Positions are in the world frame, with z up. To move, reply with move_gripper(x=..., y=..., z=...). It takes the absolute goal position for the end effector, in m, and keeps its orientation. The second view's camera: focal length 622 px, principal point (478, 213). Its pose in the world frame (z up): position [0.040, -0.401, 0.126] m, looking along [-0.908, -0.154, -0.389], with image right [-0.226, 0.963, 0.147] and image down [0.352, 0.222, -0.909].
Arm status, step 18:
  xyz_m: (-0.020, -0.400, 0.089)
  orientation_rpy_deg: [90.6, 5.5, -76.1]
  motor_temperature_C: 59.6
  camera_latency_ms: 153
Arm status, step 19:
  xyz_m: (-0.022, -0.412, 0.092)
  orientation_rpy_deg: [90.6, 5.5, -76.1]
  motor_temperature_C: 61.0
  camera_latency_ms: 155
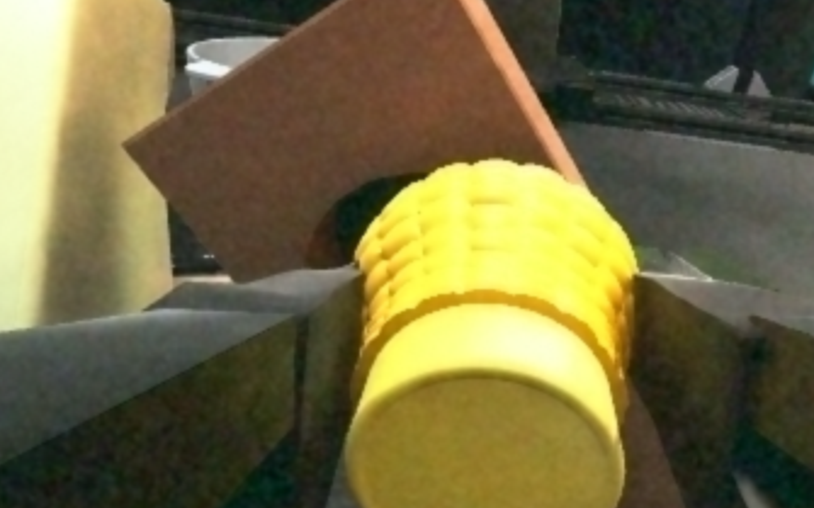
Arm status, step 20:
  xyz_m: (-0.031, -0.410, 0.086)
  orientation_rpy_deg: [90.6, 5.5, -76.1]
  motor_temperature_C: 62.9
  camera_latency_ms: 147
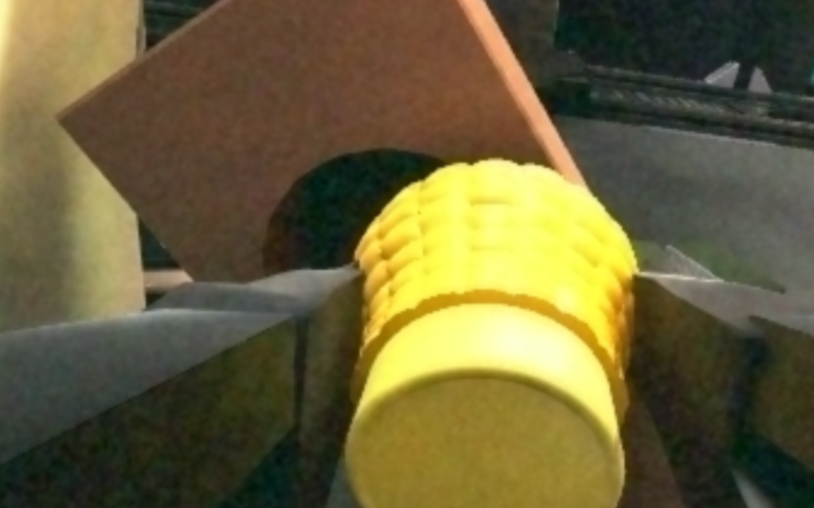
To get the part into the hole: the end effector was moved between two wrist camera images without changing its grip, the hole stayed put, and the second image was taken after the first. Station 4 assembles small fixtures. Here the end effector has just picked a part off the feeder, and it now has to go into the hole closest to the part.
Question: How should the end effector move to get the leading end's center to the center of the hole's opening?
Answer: move_gripper(x=-0.033, y=-0.426, z=0.081)
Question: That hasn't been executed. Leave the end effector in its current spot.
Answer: move_gripper(x=-0.031, y=-0.410, z=0.086)
